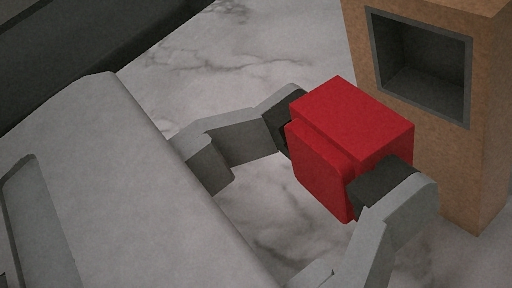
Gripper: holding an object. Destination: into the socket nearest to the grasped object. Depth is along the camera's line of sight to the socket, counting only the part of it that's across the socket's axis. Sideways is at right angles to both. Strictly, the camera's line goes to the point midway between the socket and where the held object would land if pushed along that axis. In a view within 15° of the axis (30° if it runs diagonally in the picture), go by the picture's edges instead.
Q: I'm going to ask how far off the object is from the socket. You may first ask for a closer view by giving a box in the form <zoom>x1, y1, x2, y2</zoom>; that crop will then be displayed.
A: <zoom>242, 0, 512, 270</zoom>
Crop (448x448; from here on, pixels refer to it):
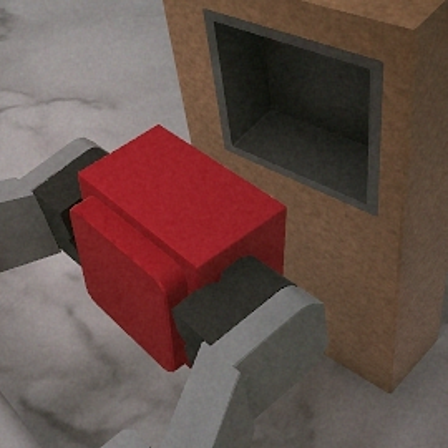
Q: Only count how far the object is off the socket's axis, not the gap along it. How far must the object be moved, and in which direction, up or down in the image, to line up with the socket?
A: 6.3 mm up
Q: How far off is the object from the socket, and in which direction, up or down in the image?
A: 6.3 mm down
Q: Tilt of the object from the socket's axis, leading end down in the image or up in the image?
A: down
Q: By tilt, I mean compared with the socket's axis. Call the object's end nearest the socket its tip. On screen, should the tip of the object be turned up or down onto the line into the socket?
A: up
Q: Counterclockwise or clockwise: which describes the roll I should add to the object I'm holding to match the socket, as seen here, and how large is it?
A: Counterclockwise, 2°.
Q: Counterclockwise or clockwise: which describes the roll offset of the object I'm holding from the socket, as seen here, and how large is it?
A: Clockwise, 2°.
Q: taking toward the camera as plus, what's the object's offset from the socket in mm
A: +1.4 mm
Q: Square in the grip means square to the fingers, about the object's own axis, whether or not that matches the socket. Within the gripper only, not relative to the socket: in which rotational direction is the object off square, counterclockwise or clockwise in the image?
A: Clockwise
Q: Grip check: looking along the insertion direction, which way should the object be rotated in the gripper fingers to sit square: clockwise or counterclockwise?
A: Counterclockwise
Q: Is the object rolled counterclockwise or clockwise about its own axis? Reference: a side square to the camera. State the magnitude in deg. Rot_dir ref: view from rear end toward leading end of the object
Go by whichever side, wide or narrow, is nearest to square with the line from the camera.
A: counterclockwise, 36 deg
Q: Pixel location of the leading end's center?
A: [220, 224]
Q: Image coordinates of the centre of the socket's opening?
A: [290, 113]
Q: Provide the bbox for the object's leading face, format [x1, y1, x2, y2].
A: [158, 122, 288, 326]
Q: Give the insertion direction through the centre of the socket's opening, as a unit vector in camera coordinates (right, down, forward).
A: [0.72, -0.63, 0.27]
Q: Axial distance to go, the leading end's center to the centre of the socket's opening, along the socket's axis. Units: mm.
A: 29.3 mm
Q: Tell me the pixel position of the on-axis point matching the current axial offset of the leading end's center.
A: [193, 203]
